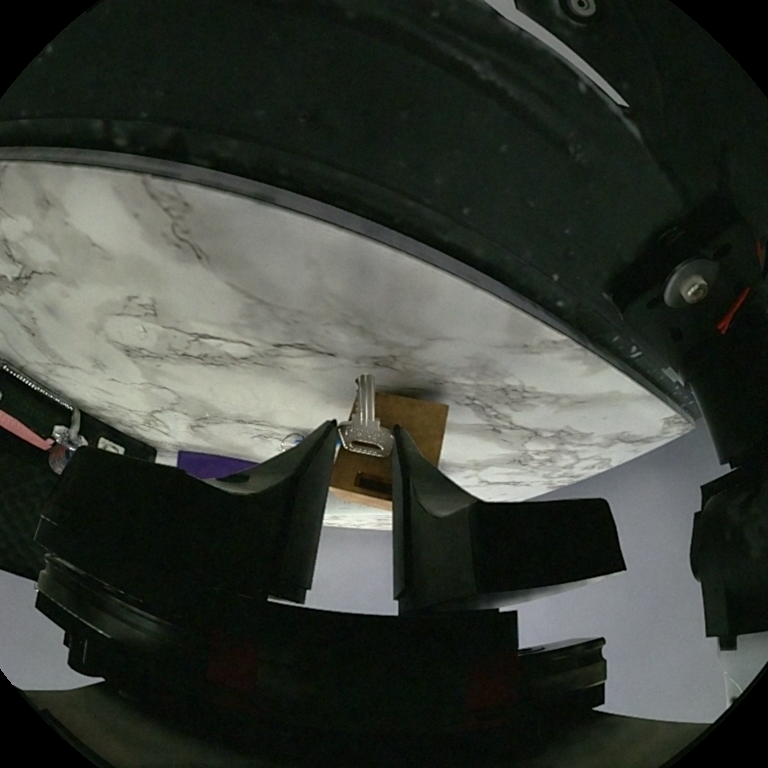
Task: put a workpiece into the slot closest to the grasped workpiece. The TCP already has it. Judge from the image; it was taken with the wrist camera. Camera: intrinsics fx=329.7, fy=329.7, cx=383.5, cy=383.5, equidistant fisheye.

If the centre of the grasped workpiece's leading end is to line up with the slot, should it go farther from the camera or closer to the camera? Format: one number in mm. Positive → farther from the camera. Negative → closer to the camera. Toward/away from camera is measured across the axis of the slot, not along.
-16.9

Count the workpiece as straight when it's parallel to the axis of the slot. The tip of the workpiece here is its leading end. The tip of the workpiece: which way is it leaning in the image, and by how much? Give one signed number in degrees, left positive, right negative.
10°

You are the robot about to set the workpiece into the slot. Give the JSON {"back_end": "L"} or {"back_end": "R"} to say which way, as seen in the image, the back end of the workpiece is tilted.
{"back_end": "R"}

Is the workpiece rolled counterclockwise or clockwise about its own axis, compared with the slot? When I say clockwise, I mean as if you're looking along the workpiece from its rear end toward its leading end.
Counterclockwise

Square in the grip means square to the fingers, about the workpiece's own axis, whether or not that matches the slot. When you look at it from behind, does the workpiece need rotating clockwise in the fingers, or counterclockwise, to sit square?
counterclockwise

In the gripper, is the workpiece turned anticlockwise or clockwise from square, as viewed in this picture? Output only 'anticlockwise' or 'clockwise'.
clockwise

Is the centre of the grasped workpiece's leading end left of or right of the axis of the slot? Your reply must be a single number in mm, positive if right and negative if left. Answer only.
-3.7

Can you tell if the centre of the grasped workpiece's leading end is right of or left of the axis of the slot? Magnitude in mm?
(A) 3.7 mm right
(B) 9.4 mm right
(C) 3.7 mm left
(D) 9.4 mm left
C

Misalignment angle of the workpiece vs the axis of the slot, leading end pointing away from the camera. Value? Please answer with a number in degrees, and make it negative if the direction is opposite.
-11

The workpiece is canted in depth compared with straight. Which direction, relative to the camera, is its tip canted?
Toward the camera

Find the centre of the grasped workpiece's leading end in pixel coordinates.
(366, 452)

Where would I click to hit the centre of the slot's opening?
(386, 485)

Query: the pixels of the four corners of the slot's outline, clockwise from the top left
(357, 470), (419, 484), (416, 500), (352, 486)

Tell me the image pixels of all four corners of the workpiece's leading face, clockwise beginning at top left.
(346, 446), (388, 454), (387, 458), (345, 449)

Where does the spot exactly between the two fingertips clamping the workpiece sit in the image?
(366, 419)

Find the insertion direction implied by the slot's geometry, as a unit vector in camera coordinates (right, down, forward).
[0.08, 0.52, 0.85]

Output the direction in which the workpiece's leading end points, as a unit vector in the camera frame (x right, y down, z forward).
[-0.03, 0.71, 0.70]

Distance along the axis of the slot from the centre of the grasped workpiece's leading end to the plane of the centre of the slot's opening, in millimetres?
Hard to tell when looking along the axis: probably 3 to 20 mm. A side view would help.

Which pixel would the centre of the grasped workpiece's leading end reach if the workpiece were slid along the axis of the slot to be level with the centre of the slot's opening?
(368, 457)

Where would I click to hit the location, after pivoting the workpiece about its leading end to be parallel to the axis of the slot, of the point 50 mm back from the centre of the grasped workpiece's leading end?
(348, 403)

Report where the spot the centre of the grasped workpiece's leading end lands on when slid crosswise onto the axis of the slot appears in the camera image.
(384, 481)
